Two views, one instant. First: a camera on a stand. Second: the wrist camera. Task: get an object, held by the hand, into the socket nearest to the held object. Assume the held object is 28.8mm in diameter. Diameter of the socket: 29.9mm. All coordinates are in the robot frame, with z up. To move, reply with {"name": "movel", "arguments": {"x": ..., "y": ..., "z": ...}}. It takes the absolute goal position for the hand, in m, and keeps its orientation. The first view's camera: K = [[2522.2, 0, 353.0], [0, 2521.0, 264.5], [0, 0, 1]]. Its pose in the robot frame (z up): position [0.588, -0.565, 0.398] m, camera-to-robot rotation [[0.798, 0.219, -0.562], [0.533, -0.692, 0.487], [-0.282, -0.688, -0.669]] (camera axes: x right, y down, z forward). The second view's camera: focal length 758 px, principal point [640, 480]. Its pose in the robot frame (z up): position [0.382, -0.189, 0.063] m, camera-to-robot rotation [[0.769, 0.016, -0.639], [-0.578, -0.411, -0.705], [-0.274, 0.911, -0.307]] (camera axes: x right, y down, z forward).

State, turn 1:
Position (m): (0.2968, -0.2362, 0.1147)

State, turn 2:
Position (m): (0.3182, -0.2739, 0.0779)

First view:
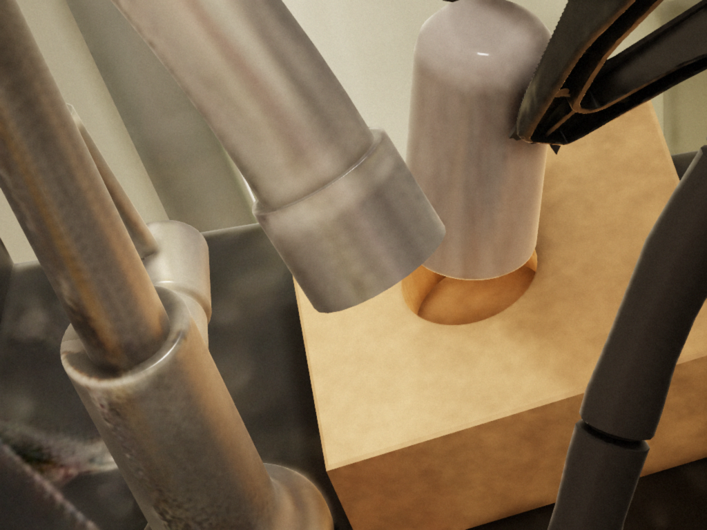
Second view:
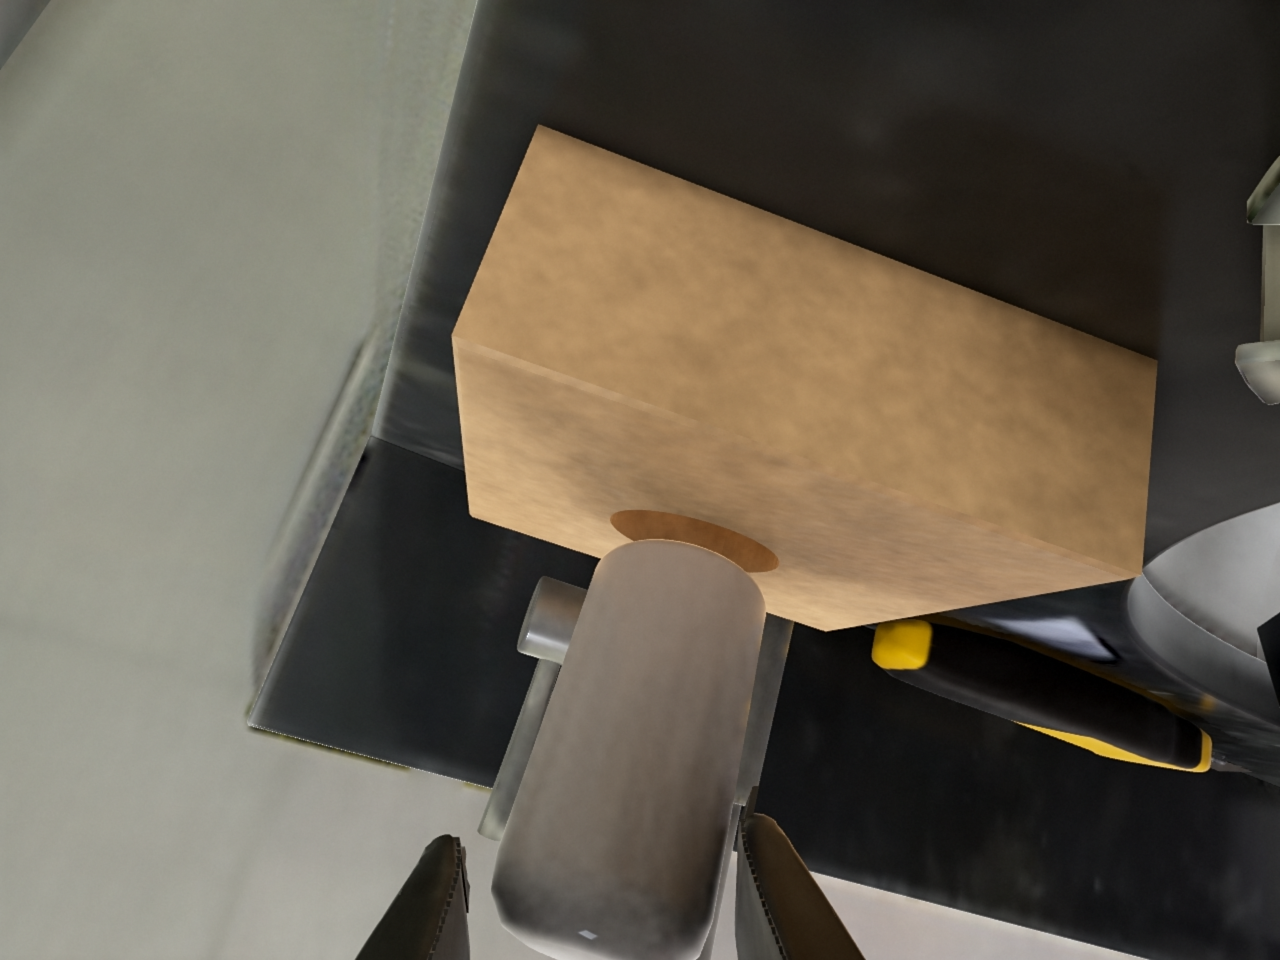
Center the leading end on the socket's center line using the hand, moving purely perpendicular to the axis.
{"name": "movel", "arguments": {"x": 0.3170, "y": -0.2756, "z": 0.0779}}

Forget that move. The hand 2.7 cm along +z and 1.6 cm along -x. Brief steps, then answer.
Now at (0.3182, -0.2739, 0.0779)
Move by (-0.0160, 0.0000, 0.0270)
x: 0.3182 - 0.0160 = 0.3022
y: -0.2739 + 0.0000 = -0.2739
z: 0.0779 + 0.0270 = 0.1049
Answer: {"name": "movel", "arguments": {"x": 0.3022, "y": -0.2739, "z": 0.1049}}
